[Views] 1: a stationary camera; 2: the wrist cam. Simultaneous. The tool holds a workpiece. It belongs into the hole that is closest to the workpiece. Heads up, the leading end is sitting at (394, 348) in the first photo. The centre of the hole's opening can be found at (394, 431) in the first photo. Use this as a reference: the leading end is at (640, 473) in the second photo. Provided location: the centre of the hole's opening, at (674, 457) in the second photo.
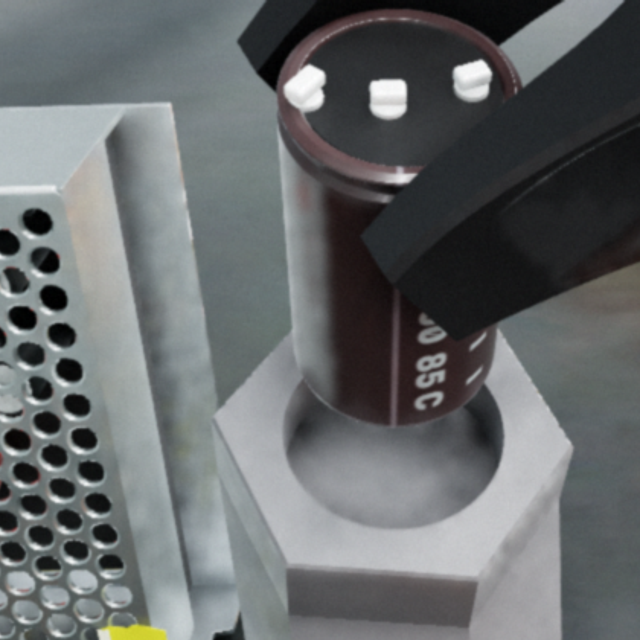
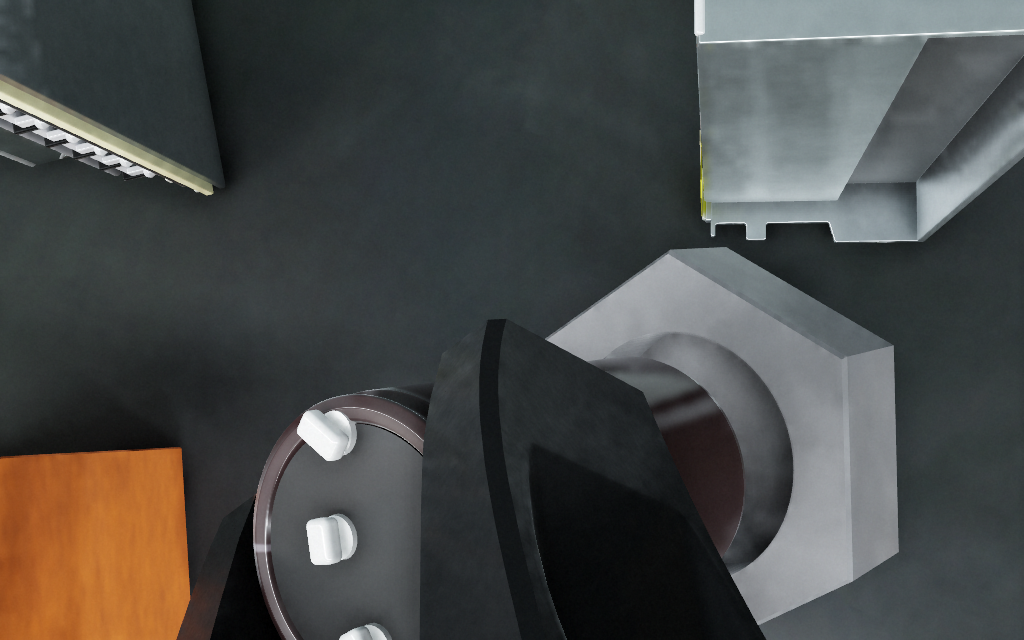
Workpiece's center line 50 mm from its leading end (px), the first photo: (401, 88)
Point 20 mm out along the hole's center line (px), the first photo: (399, 355)
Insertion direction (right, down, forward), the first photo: [-0.11, 0.52, 0.85]
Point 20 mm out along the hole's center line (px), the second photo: (593, 483)
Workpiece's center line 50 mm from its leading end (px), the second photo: (359, 555)
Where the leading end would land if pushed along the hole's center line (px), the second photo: (702, 453)
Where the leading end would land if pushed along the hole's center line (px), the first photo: (390, 408)
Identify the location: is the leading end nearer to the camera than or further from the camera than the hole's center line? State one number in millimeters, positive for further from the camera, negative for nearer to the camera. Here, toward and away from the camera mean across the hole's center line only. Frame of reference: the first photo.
4.1
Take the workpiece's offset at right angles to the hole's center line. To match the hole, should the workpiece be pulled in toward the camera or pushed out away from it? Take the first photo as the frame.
Pulled in
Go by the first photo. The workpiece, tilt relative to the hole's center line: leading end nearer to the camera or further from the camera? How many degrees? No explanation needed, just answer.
Nearer, 1 degree
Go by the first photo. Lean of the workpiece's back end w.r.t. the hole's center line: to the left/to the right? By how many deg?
Left, 1 degree
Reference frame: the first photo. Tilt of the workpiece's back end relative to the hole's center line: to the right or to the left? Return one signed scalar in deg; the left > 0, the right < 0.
1
